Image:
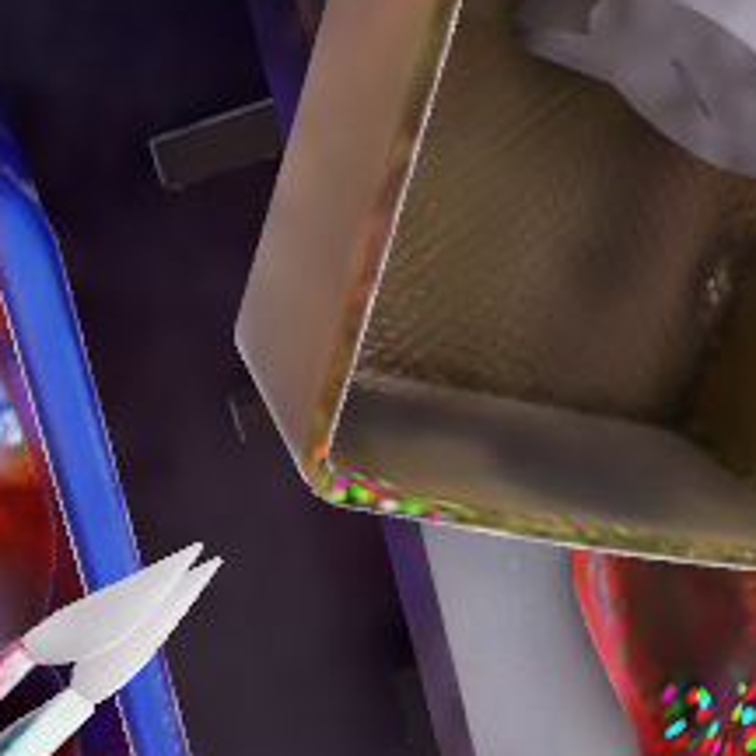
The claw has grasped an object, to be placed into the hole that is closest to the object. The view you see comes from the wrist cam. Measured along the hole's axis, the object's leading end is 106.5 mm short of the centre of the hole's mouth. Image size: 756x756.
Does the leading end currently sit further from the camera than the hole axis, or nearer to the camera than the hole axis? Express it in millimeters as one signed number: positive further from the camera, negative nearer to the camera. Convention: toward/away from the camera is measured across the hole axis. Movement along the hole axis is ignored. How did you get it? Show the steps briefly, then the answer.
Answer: Leading end at [211, 551], hole at [691, 88]
Gap along the axis ≈ 106.5 mm
Pushed straight in, it lands at [679, 96]
Its miss has a component of 13.7 px further from the camera
Scale that way ≈ 2.95 px/mm
Offset = 13.7 / 2.95 = 4.6 mm
=> +4.6

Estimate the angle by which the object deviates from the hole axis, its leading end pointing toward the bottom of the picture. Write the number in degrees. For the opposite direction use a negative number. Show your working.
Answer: Leading end at [211, 551]
30 mm back along its center line: [83, 657]
If it were straight, that would be at [91, 667]
The difference has a component of 12.5 px toward the top of the picture
At about 5.76 px/mm, that's 12.5 / 5.76 = 2.2 mm
Its back end leans asin(2.2 / 30) = 4° that way, so its leading end points toward the bottom of the picture
=> +4

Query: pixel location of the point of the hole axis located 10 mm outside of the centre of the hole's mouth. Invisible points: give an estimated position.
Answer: [642, 135]

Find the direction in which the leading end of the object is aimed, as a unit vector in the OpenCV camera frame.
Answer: [0.74, -0.66, -0.13]

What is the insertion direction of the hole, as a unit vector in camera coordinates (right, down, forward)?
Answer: [0.70, -0.71, -0.11]
